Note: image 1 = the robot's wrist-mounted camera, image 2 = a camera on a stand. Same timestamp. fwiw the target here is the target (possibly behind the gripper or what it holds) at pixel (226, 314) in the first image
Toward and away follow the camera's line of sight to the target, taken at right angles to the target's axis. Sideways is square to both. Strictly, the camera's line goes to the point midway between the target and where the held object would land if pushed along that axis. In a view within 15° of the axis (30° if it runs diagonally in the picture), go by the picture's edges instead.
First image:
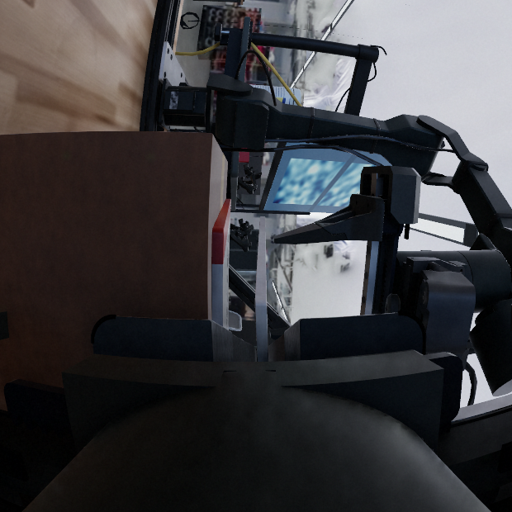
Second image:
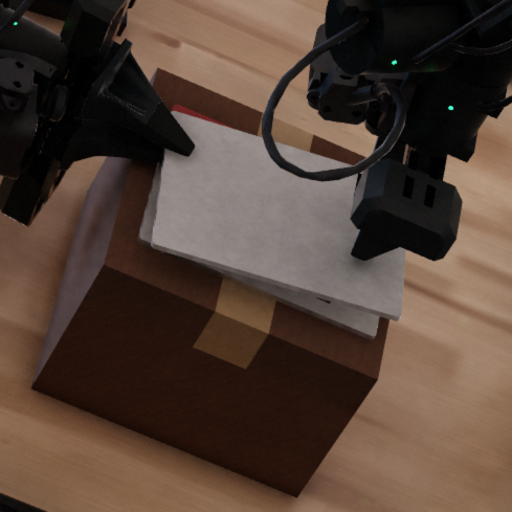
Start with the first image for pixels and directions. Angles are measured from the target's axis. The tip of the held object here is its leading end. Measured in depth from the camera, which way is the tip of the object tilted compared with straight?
Away from the camera

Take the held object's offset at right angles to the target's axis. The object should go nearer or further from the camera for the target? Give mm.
Nearer, 7.3 mm.

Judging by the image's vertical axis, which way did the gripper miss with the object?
Down
